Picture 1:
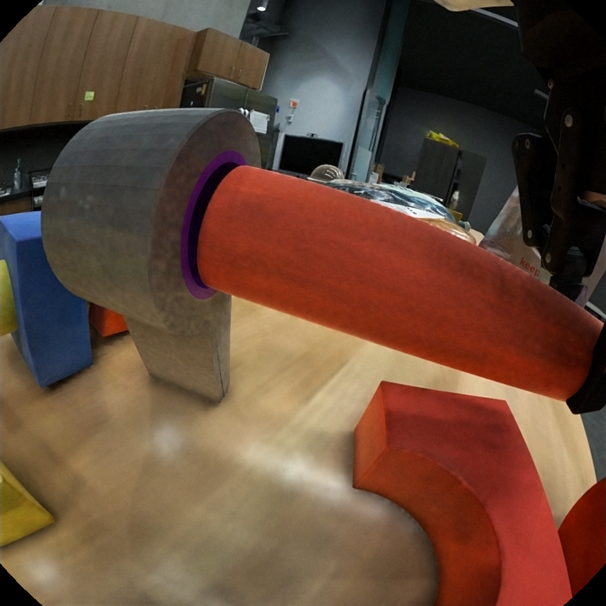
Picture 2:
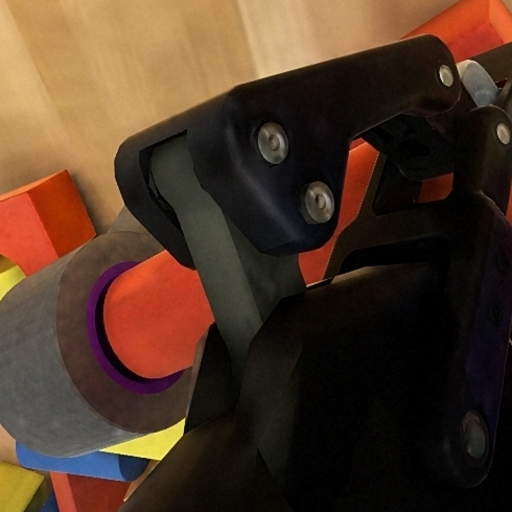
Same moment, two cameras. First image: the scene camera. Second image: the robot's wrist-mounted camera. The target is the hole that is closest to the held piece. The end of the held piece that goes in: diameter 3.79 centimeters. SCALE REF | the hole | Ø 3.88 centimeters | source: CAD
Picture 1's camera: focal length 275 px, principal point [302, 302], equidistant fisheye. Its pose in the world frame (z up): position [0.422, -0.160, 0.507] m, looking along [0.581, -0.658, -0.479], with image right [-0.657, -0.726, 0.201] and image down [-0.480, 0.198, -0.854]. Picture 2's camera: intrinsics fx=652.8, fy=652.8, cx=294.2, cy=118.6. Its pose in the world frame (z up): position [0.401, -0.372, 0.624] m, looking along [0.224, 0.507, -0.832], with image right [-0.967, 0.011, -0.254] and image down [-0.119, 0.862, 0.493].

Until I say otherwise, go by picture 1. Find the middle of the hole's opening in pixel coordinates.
[222, 225]

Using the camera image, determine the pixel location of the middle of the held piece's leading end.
[229, 226]

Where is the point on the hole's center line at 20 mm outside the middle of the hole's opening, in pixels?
[286, 240]

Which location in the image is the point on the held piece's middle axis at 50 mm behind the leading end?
[394, 280]

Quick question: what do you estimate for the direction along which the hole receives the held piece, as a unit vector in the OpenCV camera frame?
[-0.97, -0.26, 0.05]

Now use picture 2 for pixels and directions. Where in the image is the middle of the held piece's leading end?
[146, 322]

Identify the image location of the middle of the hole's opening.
[143, 324]

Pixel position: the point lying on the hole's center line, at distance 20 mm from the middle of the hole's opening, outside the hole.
[182, 307]

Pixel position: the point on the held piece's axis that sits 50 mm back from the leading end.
[257, 270]

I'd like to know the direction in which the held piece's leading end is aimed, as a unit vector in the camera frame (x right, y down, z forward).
[-0.78, 0.45, 0.43]

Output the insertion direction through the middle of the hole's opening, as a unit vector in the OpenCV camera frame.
[-0.75, 0.44, 0.49]

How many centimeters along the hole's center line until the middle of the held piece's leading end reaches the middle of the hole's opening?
0.2 cm

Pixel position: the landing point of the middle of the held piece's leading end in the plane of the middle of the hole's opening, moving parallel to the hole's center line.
[142, 324]

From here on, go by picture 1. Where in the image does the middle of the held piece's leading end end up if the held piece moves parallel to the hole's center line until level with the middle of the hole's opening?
[222, 225]

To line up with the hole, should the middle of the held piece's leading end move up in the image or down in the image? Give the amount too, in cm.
0.0 cm

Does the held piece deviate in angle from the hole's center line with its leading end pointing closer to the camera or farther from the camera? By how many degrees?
0 degrees

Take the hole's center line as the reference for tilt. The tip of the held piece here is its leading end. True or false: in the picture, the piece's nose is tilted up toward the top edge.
True

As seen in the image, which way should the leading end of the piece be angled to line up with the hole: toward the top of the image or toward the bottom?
bottom

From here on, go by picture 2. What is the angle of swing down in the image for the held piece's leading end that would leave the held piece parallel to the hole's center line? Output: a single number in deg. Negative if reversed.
-1

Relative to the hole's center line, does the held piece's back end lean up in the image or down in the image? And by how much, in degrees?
Up, 1 degree
